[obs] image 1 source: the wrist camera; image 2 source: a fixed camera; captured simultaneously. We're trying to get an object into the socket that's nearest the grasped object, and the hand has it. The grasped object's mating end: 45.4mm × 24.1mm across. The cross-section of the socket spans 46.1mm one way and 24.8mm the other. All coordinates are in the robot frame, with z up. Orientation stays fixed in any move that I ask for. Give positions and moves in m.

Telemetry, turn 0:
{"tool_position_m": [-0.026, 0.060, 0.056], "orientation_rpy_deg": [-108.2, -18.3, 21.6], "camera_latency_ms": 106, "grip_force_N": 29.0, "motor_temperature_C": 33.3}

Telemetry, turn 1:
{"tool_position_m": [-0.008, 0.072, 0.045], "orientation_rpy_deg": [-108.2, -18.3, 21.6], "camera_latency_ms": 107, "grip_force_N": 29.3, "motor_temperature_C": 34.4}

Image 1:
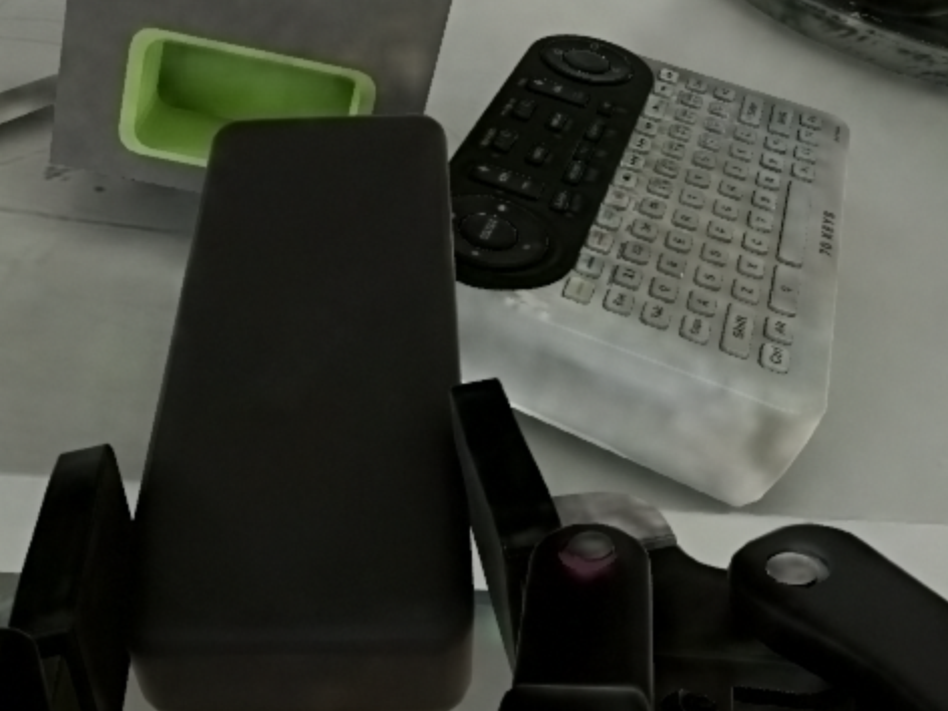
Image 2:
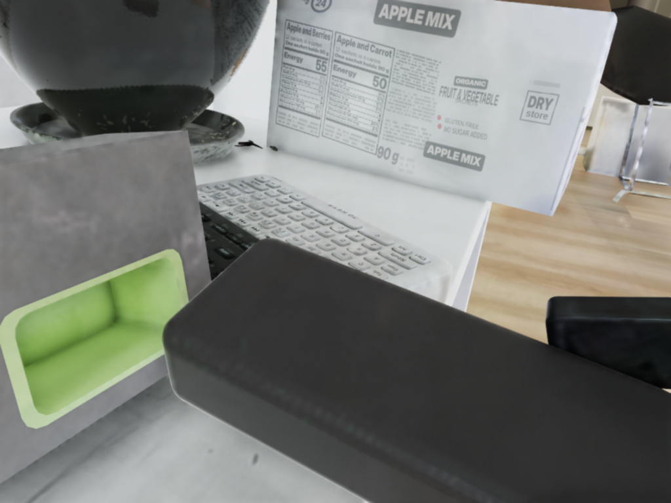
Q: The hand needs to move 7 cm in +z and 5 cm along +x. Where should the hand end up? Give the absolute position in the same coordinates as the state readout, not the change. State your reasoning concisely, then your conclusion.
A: Now at [-0.008, 0.072, 0.045]
Move by [0.050, 0.000, 0.070]
x: -0.008 + 0.050 = 0.042
y: 0.072 + 0.000 = 0.072
z: 0.045 + 0.070 = 0.115
=> [0.042, 0.072, 0.115]
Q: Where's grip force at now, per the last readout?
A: 29.3 N
